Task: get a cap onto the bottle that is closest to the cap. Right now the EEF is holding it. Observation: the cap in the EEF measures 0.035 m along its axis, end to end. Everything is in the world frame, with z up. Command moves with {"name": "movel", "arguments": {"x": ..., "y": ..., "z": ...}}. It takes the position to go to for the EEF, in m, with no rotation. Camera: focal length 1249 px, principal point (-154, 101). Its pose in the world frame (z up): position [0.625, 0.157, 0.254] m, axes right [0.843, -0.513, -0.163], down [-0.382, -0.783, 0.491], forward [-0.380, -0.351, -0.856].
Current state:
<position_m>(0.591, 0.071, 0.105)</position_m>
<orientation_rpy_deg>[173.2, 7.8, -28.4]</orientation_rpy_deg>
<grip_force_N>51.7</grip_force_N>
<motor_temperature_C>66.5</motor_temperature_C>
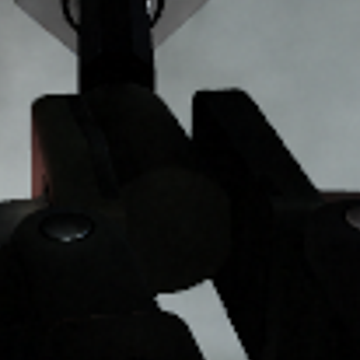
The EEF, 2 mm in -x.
{"name": "movel", "arguments": {"x": 0.589, "y": 0.071, "z": 0.105}}
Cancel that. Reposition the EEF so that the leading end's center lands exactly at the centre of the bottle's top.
{"name": "movel", "arguments": {"x": 0.591, "y": 0.071, "z": 0.089}}
